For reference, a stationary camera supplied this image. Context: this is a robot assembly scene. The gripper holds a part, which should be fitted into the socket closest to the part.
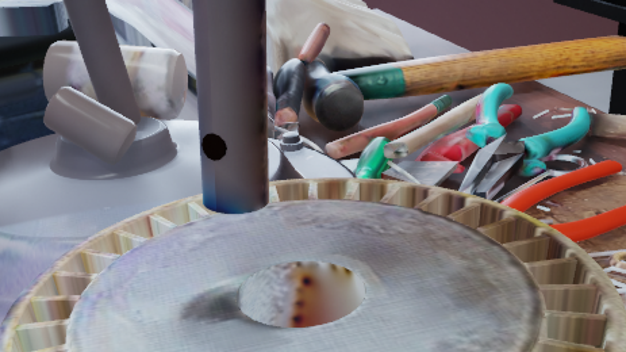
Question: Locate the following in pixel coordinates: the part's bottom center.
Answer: (235, 202)
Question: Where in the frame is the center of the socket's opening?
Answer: (300, 292)
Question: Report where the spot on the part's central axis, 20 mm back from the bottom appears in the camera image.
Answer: (232, 108)
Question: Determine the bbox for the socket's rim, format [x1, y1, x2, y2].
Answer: [236, 260, 366, 328]
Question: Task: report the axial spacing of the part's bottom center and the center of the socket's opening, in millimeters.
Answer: 18.0 mm
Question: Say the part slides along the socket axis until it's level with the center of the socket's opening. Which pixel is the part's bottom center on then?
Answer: (244, 277)
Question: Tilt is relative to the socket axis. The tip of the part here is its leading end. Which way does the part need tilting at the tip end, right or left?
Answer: Right
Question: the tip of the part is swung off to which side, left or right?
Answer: left
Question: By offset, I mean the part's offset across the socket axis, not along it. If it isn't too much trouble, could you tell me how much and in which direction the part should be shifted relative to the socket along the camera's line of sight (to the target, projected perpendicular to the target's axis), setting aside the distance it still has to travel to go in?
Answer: 8.6 mm toward the camera
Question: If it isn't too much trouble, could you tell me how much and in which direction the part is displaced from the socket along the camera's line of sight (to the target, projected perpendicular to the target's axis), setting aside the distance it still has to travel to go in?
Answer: 8.6 mm away from the camera
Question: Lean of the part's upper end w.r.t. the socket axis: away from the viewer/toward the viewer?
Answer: Away
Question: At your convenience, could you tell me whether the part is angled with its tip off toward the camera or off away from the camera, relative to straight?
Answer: Toward
